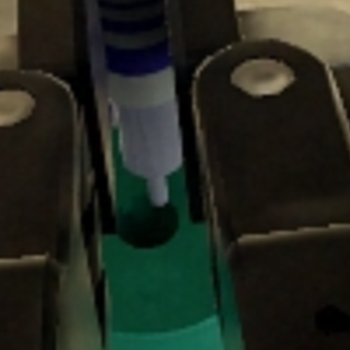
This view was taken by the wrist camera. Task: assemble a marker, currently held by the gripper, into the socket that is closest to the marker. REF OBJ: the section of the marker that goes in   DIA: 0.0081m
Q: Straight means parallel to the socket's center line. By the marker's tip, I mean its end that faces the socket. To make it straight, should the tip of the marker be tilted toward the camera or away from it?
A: The tip should be tilted 11° away from the camera.
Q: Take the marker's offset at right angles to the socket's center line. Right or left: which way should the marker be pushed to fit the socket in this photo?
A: It should be pushed to the left.
